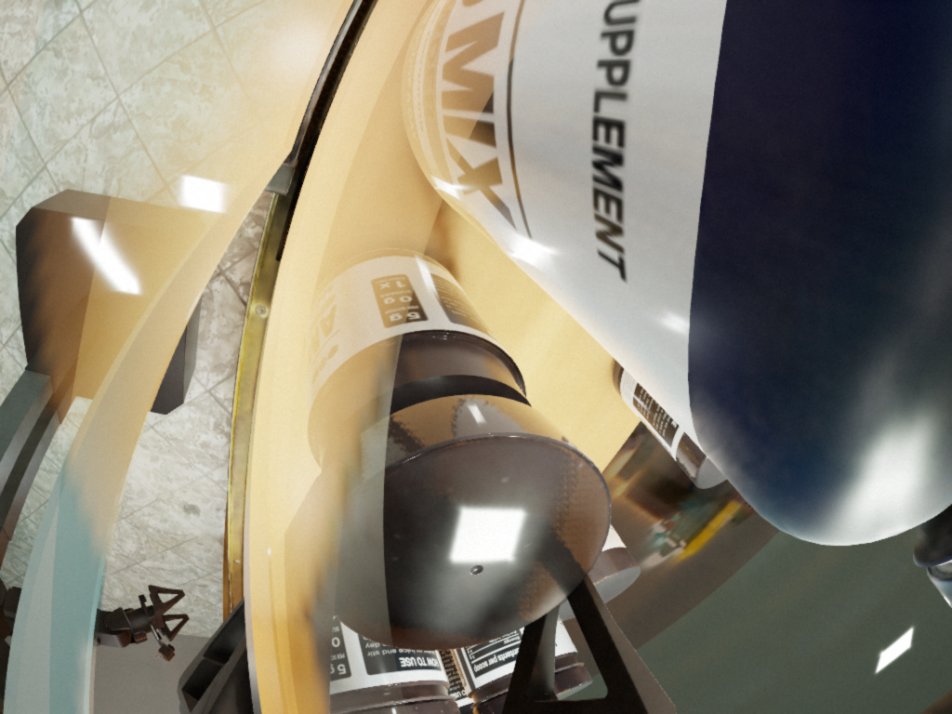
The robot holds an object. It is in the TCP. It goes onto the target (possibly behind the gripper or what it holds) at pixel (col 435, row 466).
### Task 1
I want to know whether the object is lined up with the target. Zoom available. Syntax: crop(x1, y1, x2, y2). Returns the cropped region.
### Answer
crop(280, 230, 740, 690)
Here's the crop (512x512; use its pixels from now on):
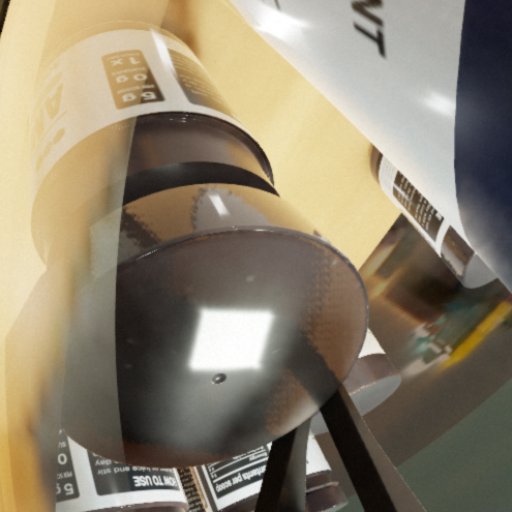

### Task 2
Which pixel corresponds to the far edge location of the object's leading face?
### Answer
[227, 402]

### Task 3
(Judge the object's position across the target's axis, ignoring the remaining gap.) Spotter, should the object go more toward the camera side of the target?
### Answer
Yes

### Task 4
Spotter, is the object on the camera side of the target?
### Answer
No

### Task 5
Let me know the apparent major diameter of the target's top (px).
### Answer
249

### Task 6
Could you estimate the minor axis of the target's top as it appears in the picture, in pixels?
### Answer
162

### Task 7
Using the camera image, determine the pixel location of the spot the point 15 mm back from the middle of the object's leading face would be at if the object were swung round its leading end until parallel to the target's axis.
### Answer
[210, 361]

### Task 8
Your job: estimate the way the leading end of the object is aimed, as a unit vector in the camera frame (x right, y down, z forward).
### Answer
[-0.29, -0.33, 0.90]

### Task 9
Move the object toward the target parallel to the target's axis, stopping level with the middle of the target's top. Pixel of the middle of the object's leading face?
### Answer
[174, 265]

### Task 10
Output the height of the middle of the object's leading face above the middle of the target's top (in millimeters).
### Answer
23.2

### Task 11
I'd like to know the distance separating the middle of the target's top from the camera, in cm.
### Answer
15.7 cm

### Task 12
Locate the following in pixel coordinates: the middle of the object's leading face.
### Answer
[194, 321]

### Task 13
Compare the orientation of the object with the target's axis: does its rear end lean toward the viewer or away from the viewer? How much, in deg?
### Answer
14.7° toward

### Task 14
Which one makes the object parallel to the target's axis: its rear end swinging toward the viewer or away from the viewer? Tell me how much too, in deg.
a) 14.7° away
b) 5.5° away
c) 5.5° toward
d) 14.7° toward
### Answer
a

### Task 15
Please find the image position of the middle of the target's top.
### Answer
[173, 263]

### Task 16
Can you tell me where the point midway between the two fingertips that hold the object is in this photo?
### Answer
[204, 325]
